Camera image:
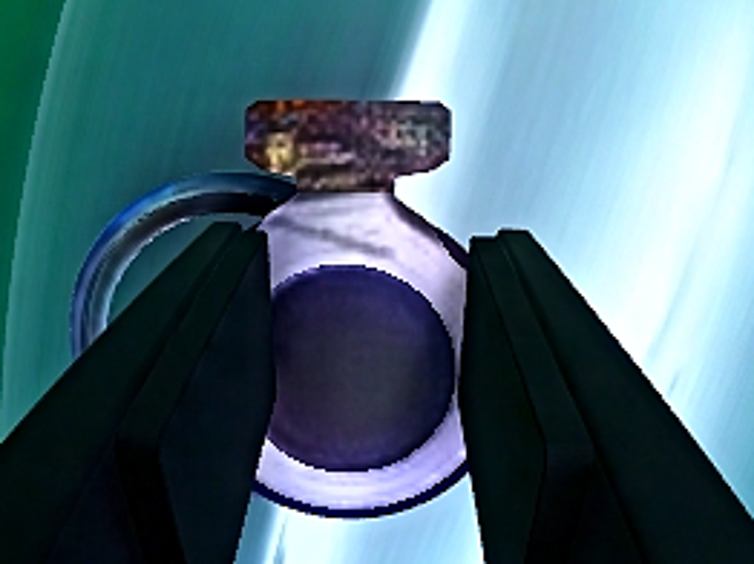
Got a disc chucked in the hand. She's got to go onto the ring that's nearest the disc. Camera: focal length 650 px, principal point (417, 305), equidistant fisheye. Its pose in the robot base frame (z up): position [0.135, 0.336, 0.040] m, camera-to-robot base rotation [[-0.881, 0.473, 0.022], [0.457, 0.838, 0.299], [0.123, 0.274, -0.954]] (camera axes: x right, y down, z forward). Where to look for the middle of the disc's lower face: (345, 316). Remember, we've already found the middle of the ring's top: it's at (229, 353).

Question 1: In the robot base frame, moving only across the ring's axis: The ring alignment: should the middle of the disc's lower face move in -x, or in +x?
+x
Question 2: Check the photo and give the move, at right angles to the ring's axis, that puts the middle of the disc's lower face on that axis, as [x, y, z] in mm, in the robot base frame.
[17.4, -1.9, 0.0]
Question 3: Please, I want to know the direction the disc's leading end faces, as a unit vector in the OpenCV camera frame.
[-0.05, -0.24, 0.97]
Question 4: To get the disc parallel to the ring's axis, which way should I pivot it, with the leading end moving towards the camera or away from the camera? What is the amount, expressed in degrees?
Towards, 1°
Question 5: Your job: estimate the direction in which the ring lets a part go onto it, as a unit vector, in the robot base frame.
[0.00, 0.00, -1.00]
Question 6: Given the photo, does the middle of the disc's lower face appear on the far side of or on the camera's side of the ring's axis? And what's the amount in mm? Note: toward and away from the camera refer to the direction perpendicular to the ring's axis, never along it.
Camera's side, 10.4 mm
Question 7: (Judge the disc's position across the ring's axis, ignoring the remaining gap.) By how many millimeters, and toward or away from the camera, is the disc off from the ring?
10.4 mm toward the camera.
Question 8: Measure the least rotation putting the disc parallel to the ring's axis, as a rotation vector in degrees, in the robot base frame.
[-4, -3, 0]
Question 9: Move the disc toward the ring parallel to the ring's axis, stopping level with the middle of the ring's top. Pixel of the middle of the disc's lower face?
(345, 305)
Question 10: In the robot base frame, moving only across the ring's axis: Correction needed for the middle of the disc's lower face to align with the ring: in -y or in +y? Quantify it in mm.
-y, 1.9 mm
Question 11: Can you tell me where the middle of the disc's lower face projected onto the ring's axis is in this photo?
(223, 366)
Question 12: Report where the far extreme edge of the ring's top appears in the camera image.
(205, 499)
